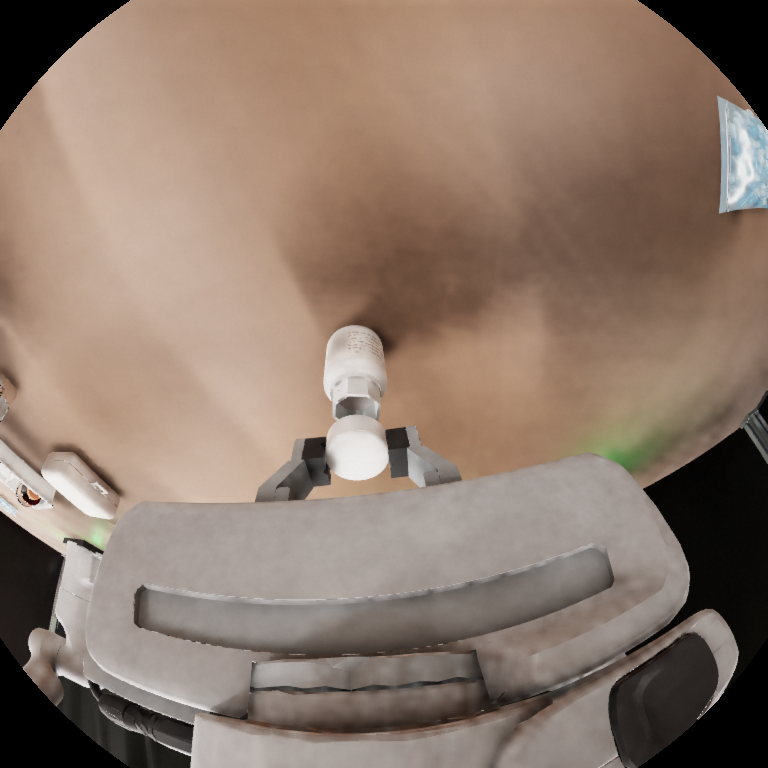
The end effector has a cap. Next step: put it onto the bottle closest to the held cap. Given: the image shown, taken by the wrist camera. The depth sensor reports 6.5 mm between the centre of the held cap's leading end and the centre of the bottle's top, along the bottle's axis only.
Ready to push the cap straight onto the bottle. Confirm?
No. Tilt the cap's tail end 16 degrees away from the camera, pivoting on its leading end. Move the cap 13.3 mm towards the camera. Then guide it straight on.
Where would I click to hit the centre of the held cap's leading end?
(357, 439)
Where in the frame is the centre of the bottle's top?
(356, 411)
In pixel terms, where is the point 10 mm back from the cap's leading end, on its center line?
(357, 452)
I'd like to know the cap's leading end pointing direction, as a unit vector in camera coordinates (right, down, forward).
[-0.08, -0.44, 0.90]
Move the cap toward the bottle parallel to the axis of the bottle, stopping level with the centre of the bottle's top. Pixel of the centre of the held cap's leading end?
(356, 429)
